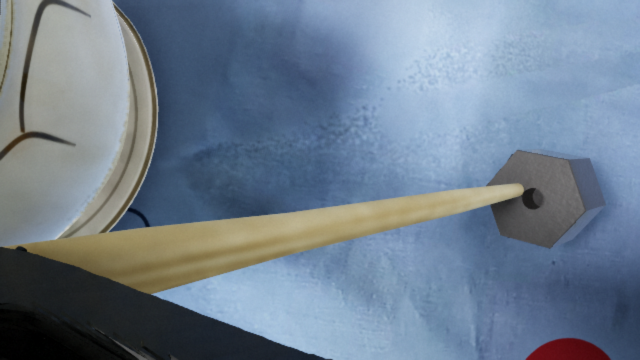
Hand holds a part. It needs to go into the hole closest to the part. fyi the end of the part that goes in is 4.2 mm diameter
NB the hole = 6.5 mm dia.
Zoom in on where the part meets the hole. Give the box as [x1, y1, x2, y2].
[460, 140, 560, 240]
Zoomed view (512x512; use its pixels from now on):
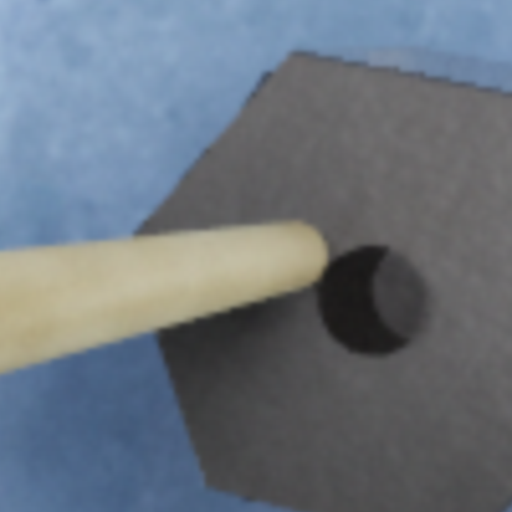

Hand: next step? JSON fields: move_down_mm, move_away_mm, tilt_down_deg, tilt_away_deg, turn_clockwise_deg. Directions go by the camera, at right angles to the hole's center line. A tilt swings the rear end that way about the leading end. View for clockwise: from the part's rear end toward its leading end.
{"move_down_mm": 3.5, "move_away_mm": -3.4, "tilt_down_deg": -1, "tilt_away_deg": 2, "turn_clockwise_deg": 0}

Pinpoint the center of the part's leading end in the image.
(301, 253)

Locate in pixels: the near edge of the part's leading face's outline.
(334, 247)

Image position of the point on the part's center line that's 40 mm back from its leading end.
(60, 299)

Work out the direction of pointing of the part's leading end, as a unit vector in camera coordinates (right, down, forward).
[0.54, -0.05, 0.84]

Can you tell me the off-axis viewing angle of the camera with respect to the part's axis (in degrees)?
17 degrees

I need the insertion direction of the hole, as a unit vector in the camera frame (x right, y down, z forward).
[0.57, -0.04, 0.82]

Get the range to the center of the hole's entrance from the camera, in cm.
21.6 cm

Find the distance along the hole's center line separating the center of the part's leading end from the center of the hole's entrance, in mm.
1 mm

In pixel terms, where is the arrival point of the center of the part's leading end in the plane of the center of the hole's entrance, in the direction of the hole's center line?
(305, 253)

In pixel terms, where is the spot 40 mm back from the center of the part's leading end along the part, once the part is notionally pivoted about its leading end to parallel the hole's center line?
(34, 296)

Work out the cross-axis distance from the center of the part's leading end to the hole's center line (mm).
5 mm
